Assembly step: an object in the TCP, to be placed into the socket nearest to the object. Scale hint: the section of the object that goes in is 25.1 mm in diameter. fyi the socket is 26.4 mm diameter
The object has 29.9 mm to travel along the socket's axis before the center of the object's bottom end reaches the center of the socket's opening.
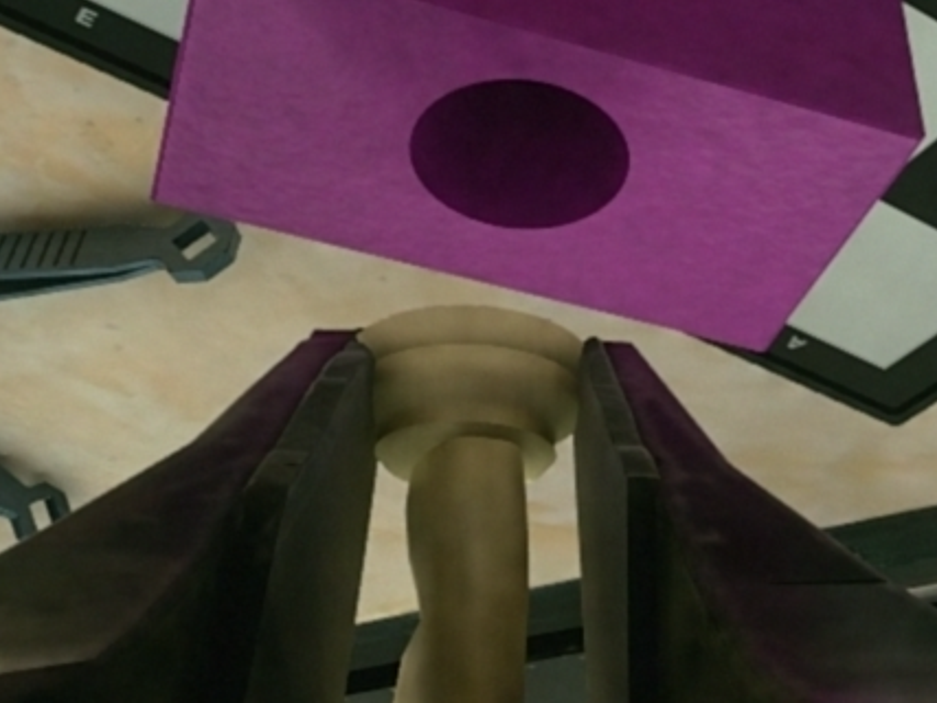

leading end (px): (469, 354)
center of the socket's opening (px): (519, 158)
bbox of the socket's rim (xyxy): [409, 78, 630, 229]
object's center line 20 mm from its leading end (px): (461, 550)
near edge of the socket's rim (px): (528, 79)
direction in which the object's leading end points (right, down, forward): [0.01, -0.82, 0.57]
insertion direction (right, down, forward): [0.07, -0.69, 0.72]
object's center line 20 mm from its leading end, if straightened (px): (448, 534)
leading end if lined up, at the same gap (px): (497, 369)
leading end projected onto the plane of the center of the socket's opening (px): (495, 143)
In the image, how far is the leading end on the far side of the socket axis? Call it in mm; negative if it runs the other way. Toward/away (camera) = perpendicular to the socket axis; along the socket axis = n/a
-2.1
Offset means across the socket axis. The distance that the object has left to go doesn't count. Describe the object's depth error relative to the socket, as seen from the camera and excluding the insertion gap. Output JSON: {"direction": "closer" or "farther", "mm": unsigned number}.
{"direction": "closer", "mm": 2.1}
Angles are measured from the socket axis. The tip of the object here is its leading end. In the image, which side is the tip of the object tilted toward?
Left
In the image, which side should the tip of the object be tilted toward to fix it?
Right
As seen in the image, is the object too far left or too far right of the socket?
Too far left
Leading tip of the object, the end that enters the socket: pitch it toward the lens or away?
Away
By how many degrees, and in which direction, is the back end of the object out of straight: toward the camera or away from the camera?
11°, away from the camera
